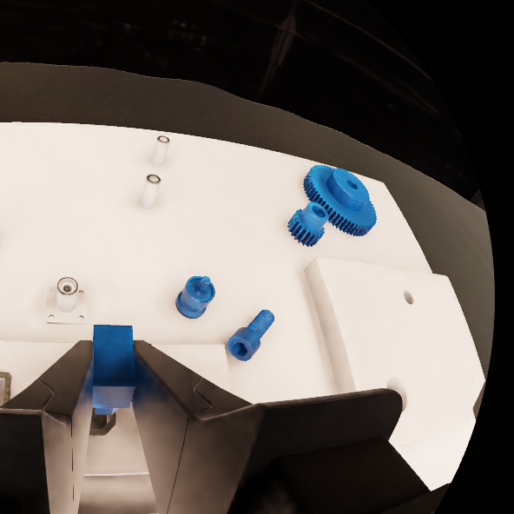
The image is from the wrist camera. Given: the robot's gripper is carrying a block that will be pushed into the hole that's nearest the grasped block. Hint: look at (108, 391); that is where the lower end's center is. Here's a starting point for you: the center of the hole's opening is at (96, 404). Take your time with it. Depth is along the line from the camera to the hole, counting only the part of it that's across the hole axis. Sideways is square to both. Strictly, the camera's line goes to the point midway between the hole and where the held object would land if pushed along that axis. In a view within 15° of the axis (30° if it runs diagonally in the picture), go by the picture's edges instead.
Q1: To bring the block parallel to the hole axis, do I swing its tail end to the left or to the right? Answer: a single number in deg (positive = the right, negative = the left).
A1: 8

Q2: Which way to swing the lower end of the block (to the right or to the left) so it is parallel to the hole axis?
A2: Left

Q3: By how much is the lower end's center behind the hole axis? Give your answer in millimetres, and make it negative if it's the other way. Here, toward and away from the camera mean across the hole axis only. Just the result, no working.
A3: 4

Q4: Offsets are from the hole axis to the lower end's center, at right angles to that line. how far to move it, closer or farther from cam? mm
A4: closer, 4 mm

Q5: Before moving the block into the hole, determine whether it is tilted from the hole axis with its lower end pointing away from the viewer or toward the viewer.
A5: Toward

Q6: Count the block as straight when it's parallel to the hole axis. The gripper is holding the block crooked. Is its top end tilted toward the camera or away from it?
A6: away

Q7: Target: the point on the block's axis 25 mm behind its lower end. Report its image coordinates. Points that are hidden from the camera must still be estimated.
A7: (113, 354)

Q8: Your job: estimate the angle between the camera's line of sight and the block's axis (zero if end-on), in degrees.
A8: 26 degrees

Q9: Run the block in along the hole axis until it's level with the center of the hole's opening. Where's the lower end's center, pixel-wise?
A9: (105, 396)

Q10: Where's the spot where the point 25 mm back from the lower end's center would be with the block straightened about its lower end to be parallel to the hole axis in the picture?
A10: (119, 368)

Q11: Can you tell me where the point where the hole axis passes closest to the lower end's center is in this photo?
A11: (98, 400)

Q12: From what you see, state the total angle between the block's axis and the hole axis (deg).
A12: 11 degrees
